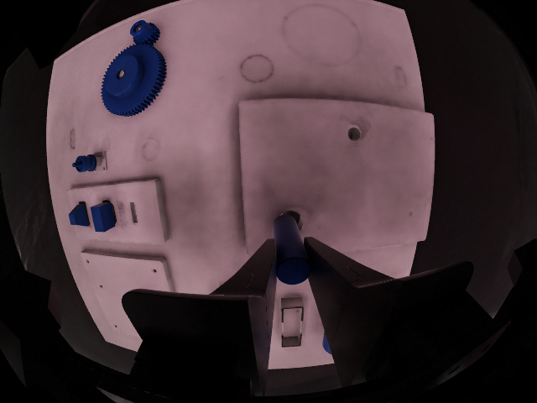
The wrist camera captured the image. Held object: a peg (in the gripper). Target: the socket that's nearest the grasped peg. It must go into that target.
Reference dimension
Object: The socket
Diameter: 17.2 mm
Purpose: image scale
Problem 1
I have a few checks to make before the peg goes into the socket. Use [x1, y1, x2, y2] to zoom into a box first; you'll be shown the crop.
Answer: [240, 180, 340, 280]
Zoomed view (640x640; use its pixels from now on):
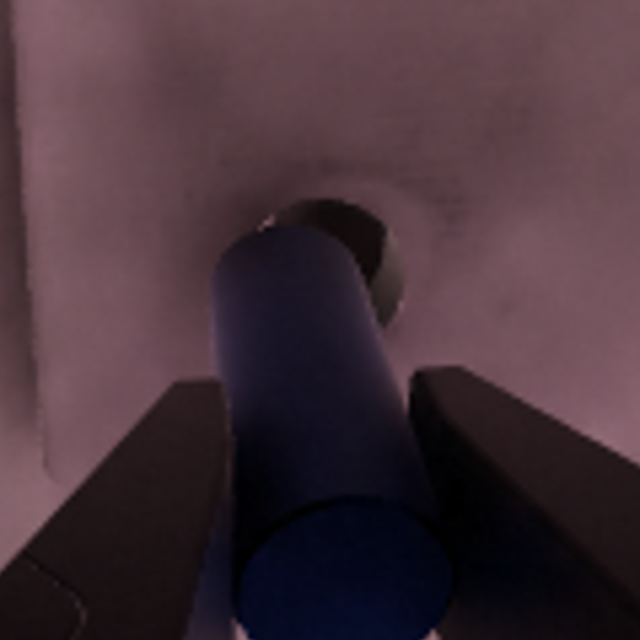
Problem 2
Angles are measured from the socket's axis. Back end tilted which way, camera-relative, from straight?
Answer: Away from the camera.
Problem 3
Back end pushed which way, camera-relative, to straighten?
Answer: Toward the camera.
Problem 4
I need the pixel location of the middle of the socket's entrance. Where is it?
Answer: (322, 279)
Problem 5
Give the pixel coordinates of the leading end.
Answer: (285, 293)
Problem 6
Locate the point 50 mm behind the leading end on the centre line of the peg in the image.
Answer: (346, 592)
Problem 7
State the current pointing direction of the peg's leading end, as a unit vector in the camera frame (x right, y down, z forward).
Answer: [-0.02, -0.32, 0.95]
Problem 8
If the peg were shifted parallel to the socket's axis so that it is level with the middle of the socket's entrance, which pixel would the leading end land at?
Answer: (283, 286)
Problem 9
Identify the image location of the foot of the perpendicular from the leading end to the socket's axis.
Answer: (324, 286)
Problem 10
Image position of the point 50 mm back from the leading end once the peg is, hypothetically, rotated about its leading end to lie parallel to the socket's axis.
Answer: (337, 531)
